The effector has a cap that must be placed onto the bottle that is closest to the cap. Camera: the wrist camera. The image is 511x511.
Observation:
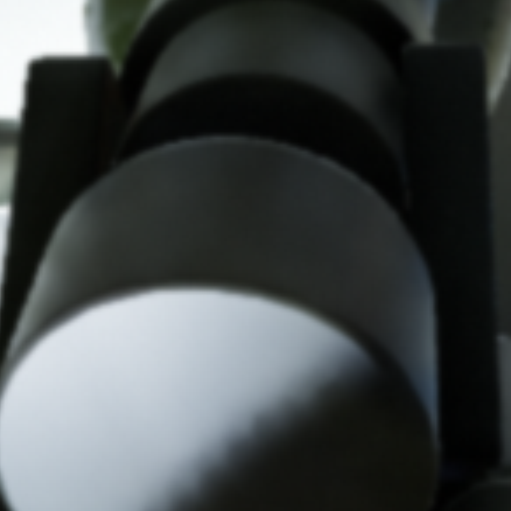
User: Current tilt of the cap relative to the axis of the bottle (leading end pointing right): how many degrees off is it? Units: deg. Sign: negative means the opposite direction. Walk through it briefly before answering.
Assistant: Leading end at [238, 296]
10 mm back along its center line: [224, 380]
If it were straight, that would be at [222, 371]
The difference has a component of 3.5 px right
At about 13.97 px/mm, that's 3.5 / 13.97 = 0.3 mm
Its rear end leans asin(0.3 / 10) = 2° that way, so its leading end points left
So: -2

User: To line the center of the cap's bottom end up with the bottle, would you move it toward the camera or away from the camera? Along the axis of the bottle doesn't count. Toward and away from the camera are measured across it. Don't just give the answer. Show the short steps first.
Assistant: Leading end at [238, 296], bottle at [256, 214]
Gap along the axis ≈ 7.2 mm
Pushed straight on, it lands at [248, 250]
Its miss has a component of 37.0 px away from the camera
Scale that way ≈ 10.65 px/mm
Offset = 37.0 / 10.65 = 3.5 mm
So: Toward

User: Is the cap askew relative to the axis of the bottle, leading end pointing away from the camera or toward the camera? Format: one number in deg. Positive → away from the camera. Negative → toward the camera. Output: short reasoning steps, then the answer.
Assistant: If it were straight, the cap would be seen about 32° from end-on
It's seen about 37° from end-on
Its rear end leans 37 - 32 = 5° away from the camera, so its leading end points toward the camera
So: -5
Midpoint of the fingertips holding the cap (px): [268, 102]
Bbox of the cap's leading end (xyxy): [48, 131, 430, 442]
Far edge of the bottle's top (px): [229, 340]
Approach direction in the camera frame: [0.08, -0.41, 0.91]
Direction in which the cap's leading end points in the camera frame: [0.07, -0.49, 0.87]
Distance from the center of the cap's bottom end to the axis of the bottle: 3.5 mm
